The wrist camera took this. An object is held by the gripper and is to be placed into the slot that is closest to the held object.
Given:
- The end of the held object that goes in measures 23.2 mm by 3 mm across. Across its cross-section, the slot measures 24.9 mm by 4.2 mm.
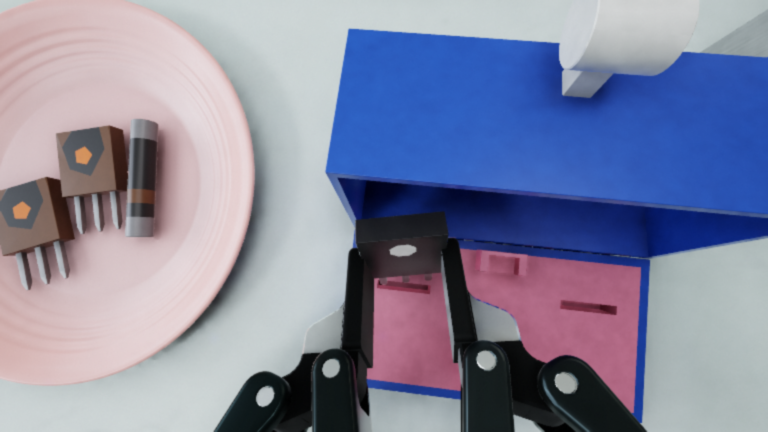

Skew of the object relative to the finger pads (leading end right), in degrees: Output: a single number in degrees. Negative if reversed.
-3
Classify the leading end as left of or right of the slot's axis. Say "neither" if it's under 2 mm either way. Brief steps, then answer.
Leading end at (406, 281), slot at (403, 286)
Gap along the axis ≈ 1.9 mm
Pushed straight in, it lands at (406, 281)
Its miss has a component of 2.5 px right
Scale that way ≈ 2.14 px/mm
Offset = 2.5 / 2.14 = 1.2 mm
So: neither
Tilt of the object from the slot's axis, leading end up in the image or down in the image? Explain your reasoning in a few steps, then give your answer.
Leading end at (406, 281)
50 mm back along its center line: (401, 232)
If it were straight, that would be at (408, 300)
The difference has a component of 66.4 px up in the image
At about 3.09 px/mm, that's 66.4 / 3.09 = 21.5 mm
Its tail end leans asin(21.5 / 50) = 25° that way, so its leading end points down in the image
So: Down
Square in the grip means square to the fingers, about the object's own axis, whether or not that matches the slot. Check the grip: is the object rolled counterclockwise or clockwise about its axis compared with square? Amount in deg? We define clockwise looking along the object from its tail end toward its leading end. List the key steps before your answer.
Across its leading end, its midline runs from (382, 283) to (429, 279)
Square in the fingers, that would run from (382, 283) to (429, 280)
So it's rolled about 2° counterclockwise
So: 2 deg counterclockwise
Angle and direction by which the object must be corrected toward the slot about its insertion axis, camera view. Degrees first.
11° clockwise
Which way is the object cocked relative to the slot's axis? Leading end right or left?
Right
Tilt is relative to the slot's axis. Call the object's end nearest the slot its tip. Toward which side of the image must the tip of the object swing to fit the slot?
Left
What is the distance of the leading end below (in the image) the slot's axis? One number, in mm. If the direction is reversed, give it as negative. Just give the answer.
-2.5
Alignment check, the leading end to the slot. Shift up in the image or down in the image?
Down
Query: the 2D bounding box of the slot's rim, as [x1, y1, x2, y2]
[376, 279, 430, 294]
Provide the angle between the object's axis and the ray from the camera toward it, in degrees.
19
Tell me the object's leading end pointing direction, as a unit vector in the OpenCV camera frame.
[0.09, 0.50, 0.86]
